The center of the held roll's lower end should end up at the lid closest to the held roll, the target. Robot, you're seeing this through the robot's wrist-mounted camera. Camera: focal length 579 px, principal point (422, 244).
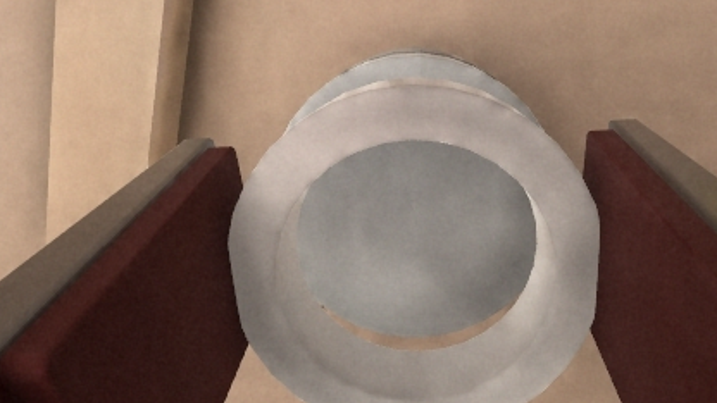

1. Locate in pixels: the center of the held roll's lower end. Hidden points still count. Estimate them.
(416, 244)
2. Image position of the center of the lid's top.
(415, 210)
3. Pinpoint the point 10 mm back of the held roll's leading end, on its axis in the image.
(416, 271)
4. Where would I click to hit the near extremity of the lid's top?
(416, 55)
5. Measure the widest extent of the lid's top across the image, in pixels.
295 px
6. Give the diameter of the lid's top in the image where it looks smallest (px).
280 px
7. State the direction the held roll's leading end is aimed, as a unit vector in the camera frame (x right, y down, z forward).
[0.00, -0.34, 0.94]
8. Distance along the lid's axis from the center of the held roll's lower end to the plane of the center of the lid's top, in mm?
16.0 mm
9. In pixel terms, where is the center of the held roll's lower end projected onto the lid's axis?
(414, 243)
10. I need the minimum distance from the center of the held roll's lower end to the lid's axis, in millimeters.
0.3 mm
